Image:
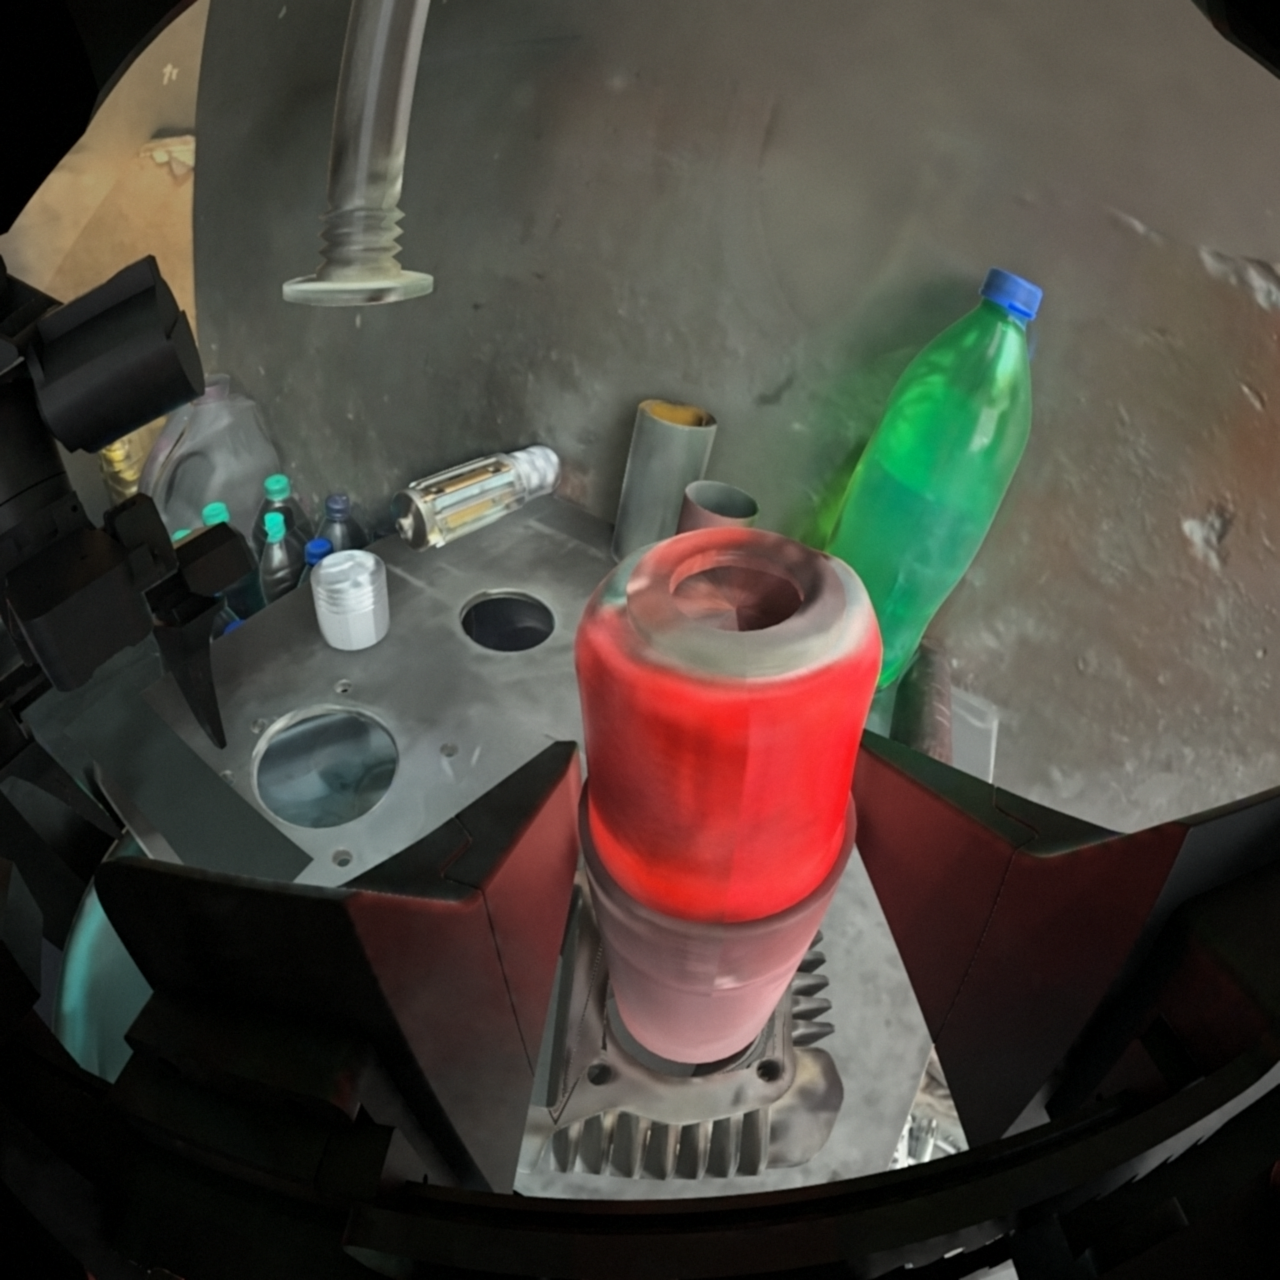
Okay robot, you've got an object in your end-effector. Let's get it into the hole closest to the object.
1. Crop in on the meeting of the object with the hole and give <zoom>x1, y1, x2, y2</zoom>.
<zoom>450, 520, 1210, 1280</zoom>
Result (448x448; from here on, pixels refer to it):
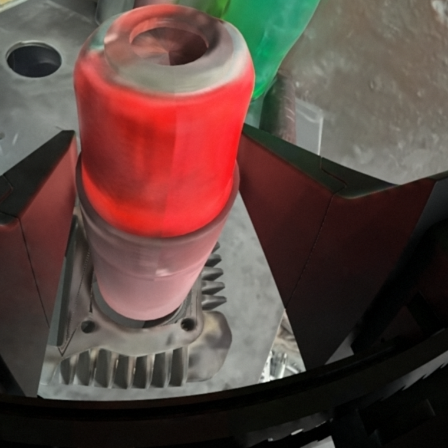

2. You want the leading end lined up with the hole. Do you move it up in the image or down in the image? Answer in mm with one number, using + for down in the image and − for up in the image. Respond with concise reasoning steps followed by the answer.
Leading end at (144, 276), hole at (139, 284)
Gap along the axis ≈ 8.1 mm
Pushed straight in, it lands at (140, 280)
Its miss has a component of 3.7 px up in the image
Scale that way ≈ 1.78 px/mm
Offset = 3.7 / 1.78 = 2.1 mm
=> 2.1

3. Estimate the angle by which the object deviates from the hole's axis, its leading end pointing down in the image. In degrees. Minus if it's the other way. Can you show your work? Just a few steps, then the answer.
Leading end at (144, 276)
50 mm back along its center line: (150, 236)
If it were straight, that would be at (178, 240)
The difference has a component of 4.0 px up in the image
At about 2.34 px/mm, that's 4.0 / 2.34 = 1.7 mm
Its tail end leans asin(1.7 / 50) = 2° that way, so its leading end points down in the image
=> 2

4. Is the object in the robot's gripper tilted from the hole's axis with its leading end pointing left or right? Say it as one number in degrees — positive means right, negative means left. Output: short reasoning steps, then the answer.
Leading end at (144, 276)
50 mm back along its center line: (150, 236)
If it were straight, that would be at (178, 240)
The difference has a component of 27.4 px left
At about 2.48 px/mm, that's 27.4 / 2.48 = 11.0 mm
Its tail end leans asin(11.0 / 50) = 13° that way, so its leading end points right
=> 13

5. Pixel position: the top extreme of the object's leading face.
(142, 236)

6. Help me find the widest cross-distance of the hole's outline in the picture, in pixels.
91

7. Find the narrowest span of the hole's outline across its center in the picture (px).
84

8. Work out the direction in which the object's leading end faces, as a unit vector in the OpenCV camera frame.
[0.03, 0.77, 0.63]

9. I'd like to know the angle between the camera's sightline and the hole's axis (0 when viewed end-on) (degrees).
21

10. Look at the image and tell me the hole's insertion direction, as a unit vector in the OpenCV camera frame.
[-0.19, 0.74, 0.65]

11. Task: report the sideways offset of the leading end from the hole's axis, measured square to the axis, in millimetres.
2.2
